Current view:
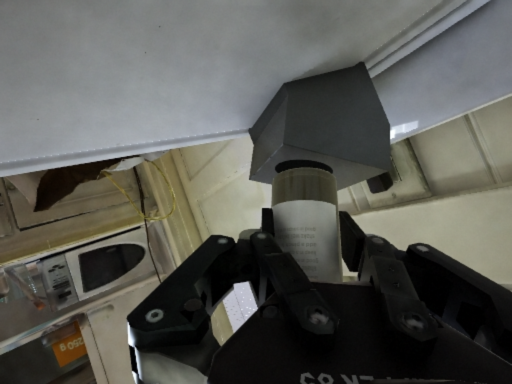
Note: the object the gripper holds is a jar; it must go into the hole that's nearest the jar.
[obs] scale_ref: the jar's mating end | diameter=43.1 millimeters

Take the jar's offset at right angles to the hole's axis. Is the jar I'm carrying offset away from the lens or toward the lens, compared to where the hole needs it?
It's offset toward the lens.

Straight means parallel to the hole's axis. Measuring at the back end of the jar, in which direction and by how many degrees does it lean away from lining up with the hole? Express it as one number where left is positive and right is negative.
-5°

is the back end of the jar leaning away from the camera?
no
